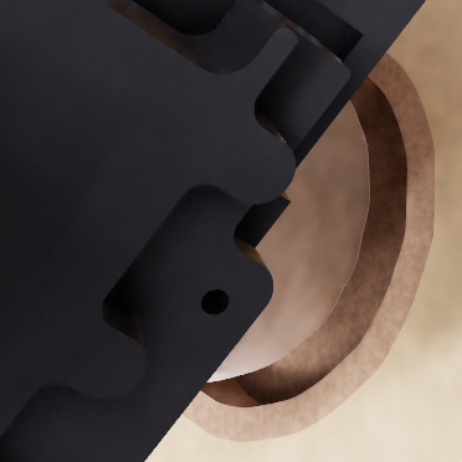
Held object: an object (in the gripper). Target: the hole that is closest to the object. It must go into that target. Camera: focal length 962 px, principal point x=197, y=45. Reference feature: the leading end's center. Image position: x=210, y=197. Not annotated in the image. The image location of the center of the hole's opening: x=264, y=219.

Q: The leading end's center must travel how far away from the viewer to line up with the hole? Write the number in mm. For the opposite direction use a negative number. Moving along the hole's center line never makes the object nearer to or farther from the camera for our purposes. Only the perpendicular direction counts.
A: -4
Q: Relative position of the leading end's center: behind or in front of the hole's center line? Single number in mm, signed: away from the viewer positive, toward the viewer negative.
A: 4
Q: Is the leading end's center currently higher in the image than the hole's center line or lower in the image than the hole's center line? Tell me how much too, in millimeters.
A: Higher, 1 mm
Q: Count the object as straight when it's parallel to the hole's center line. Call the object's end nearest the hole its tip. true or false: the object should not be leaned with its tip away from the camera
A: true
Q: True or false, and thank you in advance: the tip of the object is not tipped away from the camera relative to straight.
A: False
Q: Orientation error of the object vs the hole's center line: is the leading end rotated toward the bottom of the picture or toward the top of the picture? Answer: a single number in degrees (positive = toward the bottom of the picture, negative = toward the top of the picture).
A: -1
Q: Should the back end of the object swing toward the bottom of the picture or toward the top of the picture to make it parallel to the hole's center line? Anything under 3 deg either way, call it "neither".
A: neither
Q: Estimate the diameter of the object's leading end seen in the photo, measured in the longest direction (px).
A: 355 px
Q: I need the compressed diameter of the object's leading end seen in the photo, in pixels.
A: 289 px
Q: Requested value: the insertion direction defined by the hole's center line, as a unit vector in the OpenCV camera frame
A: [0.75, 0.36, 0.56]
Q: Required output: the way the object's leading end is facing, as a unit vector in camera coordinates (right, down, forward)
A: [0.55, 0.29, 0.79]
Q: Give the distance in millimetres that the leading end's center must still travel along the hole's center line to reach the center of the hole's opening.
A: 12 mm
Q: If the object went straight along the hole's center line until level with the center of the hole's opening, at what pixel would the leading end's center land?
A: x=253, y=212
